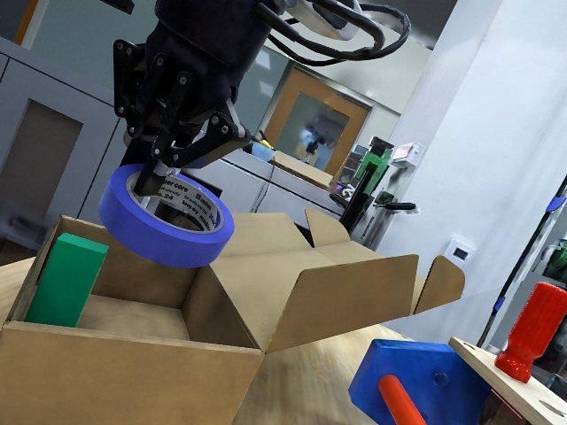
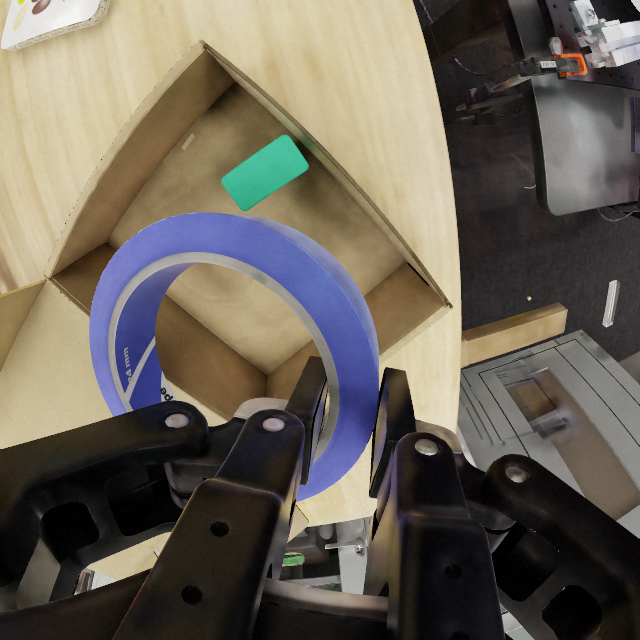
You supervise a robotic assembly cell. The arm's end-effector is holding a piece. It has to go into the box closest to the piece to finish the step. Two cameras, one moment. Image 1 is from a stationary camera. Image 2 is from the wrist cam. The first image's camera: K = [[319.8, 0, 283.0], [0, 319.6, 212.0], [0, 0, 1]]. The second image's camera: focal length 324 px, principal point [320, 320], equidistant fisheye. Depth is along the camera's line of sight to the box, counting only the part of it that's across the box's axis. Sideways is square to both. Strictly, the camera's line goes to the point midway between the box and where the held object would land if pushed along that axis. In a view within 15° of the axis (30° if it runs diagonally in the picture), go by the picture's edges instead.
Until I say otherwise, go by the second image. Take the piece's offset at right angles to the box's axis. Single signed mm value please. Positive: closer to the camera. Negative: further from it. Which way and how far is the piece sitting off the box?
-6.7
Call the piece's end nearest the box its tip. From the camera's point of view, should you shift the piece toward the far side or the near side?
The near side
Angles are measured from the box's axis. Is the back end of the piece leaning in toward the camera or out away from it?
toward
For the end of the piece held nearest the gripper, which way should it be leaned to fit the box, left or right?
right
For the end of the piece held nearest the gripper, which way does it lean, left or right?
left
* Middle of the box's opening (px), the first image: [147, 275]
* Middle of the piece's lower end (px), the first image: [165, 224]
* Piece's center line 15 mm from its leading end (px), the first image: [173, 210]
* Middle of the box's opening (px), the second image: [228, 285]
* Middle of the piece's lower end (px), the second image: [237, 357]
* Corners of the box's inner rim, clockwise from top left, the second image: [206, 45], [448, 301], [259, 440], [48, 279]
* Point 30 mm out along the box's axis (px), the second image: [213, 316]
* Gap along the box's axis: 40.8 mm
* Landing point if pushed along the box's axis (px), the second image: [250, 307]
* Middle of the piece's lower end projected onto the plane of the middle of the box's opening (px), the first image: [147, 267]
